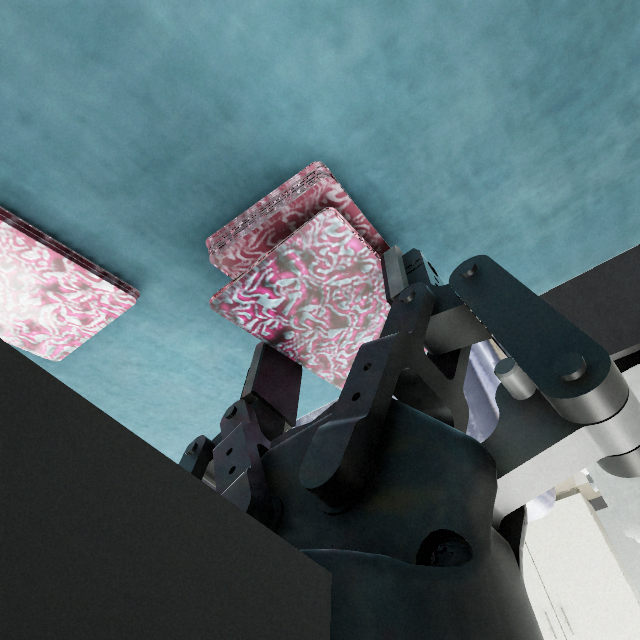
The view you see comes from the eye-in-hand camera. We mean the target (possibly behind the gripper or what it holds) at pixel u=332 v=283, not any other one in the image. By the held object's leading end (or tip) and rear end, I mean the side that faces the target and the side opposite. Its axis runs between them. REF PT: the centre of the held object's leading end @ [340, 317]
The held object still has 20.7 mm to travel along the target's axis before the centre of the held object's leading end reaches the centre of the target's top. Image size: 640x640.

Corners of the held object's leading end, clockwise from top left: [206, 299], [329, 202], [452, 332], [347, 393]

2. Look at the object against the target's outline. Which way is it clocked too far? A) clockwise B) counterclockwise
B

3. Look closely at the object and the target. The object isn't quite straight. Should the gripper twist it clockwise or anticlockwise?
clockwise
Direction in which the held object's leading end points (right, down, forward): [-0.15, -0.71, 0.69]

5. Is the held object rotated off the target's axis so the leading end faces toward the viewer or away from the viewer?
Away

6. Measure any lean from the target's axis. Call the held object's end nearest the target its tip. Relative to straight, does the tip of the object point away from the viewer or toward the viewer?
away
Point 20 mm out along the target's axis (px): [341, 317]
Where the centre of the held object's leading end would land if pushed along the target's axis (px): [331, 282]

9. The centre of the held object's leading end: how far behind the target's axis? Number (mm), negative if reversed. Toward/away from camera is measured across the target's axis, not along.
-1

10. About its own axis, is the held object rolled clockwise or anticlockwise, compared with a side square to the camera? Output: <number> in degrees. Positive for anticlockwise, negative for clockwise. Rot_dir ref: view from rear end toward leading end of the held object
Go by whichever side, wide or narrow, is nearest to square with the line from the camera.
27
